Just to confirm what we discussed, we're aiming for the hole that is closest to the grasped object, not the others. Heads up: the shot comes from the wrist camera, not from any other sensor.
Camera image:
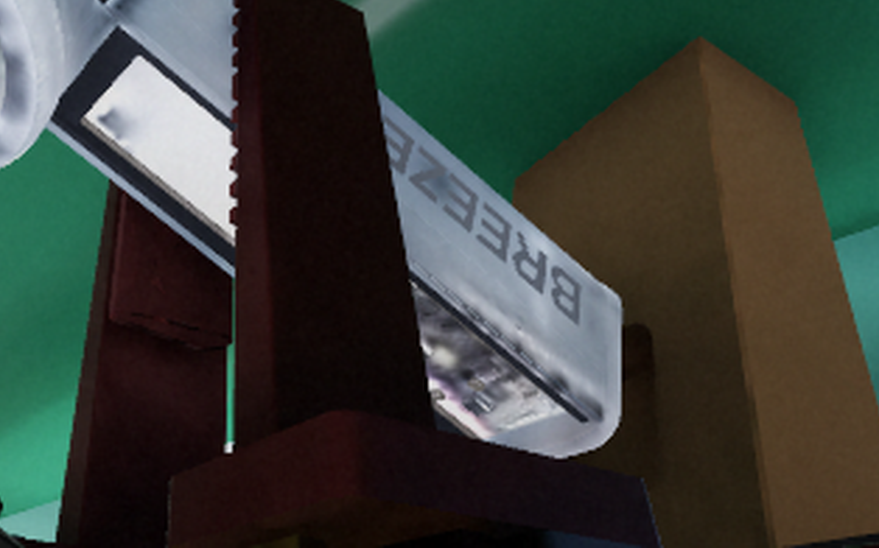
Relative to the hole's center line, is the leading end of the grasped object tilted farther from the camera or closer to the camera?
farther

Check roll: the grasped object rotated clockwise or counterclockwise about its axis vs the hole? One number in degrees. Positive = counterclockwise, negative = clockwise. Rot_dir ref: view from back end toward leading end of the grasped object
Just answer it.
0

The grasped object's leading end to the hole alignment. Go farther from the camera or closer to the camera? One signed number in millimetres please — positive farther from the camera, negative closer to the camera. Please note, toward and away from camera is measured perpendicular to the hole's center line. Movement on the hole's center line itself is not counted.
0

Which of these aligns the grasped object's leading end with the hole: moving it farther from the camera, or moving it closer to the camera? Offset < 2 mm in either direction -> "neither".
neither

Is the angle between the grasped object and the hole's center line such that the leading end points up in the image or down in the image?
down

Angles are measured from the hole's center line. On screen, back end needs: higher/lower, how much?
Lower, 7°

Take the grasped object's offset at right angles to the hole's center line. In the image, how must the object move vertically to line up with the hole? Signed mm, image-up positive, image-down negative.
-3 mm

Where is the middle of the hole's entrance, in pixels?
(585, 426)

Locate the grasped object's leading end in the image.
(551, 383)

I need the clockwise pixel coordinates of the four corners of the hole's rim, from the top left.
(530, 376), (651, 312), (660, 493), (517, 542)

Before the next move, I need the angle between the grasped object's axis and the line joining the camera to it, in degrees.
55°

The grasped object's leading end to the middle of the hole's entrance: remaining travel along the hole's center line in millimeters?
9 mm

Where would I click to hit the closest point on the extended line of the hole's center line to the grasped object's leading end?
(543, 399)

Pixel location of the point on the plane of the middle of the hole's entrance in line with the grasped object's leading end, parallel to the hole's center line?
(592, 409)
